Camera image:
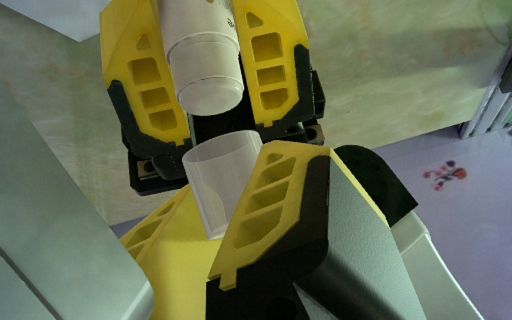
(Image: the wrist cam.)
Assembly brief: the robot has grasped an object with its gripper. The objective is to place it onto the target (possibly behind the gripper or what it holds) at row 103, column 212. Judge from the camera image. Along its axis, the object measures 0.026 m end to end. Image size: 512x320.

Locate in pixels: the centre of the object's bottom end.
(220, 146)

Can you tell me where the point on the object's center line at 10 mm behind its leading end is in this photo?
(230, 176)

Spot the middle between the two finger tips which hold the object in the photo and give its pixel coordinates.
(239, 172)

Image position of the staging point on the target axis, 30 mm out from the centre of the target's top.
(230, 190)

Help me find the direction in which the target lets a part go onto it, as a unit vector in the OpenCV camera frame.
[-0.21, -0.92, 0.32]

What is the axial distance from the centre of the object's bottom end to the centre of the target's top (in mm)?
15.2

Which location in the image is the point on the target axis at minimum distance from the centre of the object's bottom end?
(221, 146)

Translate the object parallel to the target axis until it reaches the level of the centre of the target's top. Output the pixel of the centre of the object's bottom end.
(211, 104)

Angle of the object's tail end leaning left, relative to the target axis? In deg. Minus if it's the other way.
-8

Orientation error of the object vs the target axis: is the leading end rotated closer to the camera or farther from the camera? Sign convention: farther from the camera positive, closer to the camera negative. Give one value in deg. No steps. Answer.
-7

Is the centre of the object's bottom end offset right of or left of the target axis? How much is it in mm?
0.3 mm left
